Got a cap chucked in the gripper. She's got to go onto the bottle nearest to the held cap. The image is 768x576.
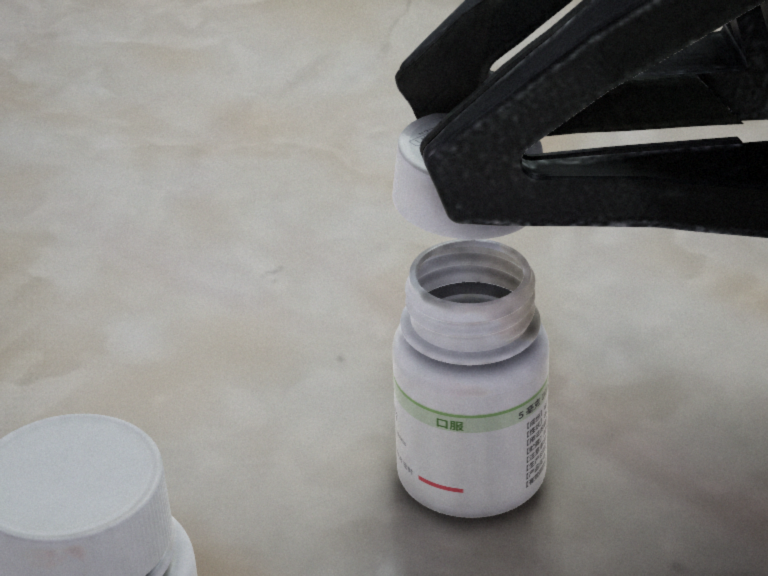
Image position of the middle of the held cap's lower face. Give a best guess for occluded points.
(466, 200)
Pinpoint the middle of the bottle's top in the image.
(470, 270)
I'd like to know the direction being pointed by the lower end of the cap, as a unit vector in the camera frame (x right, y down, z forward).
[-0.04, 0.82, 0.56]
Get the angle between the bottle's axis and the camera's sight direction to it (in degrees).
55
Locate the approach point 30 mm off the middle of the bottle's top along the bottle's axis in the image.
(469, 125)
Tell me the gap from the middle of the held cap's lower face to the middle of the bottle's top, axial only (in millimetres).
13.5
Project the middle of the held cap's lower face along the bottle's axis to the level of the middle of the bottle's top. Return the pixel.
(466, 263)
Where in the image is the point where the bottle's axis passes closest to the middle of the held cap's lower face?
(470, 207)
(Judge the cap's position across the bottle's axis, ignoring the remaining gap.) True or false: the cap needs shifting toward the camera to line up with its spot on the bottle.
True
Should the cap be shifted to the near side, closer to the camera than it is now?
Yes
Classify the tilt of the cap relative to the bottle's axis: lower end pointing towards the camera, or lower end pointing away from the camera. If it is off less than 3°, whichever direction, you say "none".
none
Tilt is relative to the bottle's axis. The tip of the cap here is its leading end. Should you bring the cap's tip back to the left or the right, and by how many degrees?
The right, 4°
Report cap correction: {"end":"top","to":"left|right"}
{"end":"top","to":"left"}
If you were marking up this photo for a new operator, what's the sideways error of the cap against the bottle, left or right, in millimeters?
Left, 0.6 mm
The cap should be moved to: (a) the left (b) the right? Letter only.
b
